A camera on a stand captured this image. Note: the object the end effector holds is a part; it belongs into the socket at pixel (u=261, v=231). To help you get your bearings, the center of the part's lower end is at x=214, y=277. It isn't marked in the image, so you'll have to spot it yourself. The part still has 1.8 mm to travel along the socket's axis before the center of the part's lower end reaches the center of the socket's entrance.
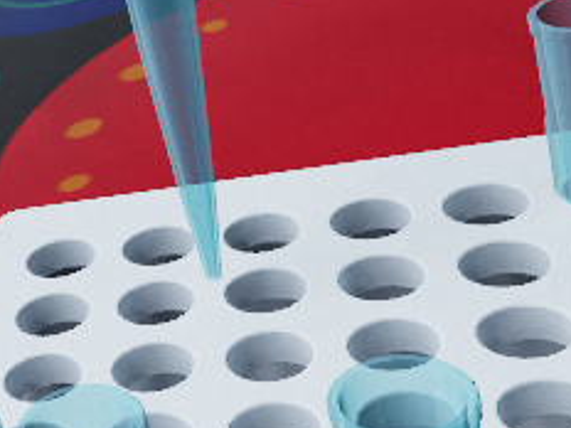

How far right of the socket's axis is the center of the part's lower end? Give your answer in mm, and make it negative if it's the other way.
-5.5
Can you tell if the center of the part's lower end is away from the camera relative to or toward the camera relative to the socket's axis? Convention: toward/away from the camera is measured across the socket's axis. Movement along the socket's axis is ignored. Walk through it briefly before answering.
Leading end at x=214, y=277, socket at x=261, y=231
Gap along the axis ≈ 1.8 mm
Pushed straight in, it lands at x=217, y=292
Its miss has a component of 52.0 px toward the camera
Scale that way ≈ 5.41 px/mm
Offset = 52.0 / 5.41 = 9.6 mm
Answer: Toward
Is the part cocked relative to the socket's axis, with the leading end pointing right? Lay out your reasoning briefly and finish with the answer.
Leading end at x=214, y=277
20 mm back along its center line: x=179, y=98
If it were straight, that would be at x=170, y=101
The difference has a component of 9.6 px right
At about 11.06 px/mm, that's 9.6 / 11.06 = 0.9 mm
Its rear end leans asin(0.9 / 20) = 3° that way, so its leading end points left
Answer: No
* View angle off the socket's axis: 58°
